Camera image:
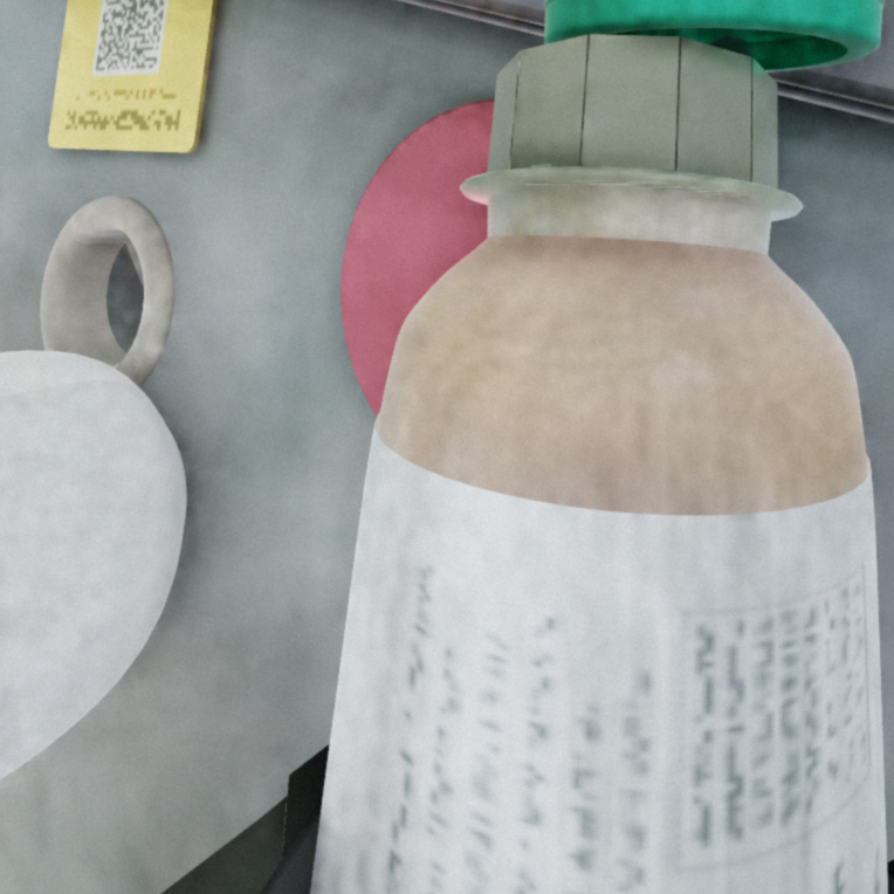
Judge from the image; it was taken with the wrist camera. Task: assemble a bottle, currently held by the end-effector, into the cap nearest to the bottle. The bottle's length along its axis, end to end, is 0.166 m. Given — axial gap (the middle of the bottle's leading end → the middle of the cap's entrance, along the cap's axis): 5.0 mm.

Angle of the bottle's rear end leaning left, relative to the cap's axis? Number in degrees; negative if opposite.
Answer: 0
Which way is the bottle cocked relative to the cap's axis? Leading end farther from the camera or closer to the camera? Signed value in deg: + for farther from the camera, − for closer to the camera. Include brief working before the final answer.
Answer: Leading end at [634, 91]
50 mm back along its center line: [612, 516]
If it were straight, that would be at [619, 466]
The difference has a component of 61.9 px closer to the camera
At about 5.08 px/mm, that's 61.9 / 5.08 = 12.2 mm
Its rear end leans asin(12.2 / 50) = 14° that way, so its leading end points farther from the camera
So: +14
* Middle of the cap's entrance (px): [702, 54]
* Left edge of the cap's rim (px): [570, 52]
